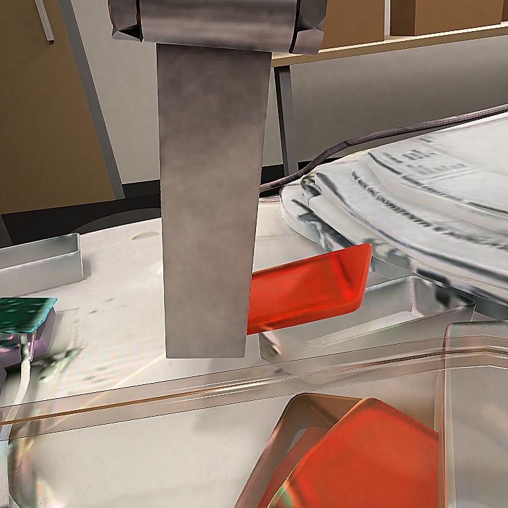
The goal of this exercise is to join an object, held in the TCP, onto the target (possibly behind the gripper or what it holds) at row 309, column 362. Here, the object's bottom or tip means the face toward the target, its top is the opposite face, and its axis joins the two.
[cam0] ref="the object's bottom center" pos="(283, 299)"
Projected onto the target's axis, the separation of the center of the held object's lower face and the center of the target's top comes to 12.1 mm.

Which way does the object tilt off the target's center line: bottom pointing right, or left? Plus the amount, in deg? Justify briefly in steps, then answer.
Bottom at (283, 299)
10 mm back along its center line: (276, 274)
If it were straight, that would be at (280, 273)
The difference has a component of 3.5 px left
At about 3.19 px/mm, that's 3.5 / 3.19 = 1.1 mm
Its top leans asin(1.1 / 10) = 6° that way, so its bottom points right
Answer: right, 6 degrees

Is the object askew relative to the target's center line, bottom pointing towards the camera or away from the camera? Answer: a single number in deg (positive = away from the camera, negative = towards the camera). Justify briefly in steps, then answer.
Bottom at (283, 299)
10 mm back along its center line: (276, 274)
If it were straight, that would be at (280, 273)
The difference has a component of 0.7 px towards the camera
At about 1.64 px/mm, that's 0.7 / 1.64 = 0.4 mm
Its top leans asin(0.4 / 10) = 2° that way, so its bottom points away from the camera
Answer: 2

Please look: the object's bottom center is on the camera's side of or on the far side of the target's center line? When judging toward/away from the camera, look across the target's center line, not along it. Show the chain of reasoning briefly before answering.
Bottom at (283, 299), target at (362, 309)
Gap along the axis ≈ 12.1 mm
Pushed straight on, it lands at (287, 329)
Its miss has a component of 17.7 px towards the camera
Scale that way ≈ 1.76 px/mm
Offset = 17.7 / 1.76 = 10.1 mm
Answer: camera's side
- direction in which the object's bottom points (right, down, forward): [0.24, 0.85, 0.47]
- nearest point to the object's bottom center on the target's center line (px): (362, 279)
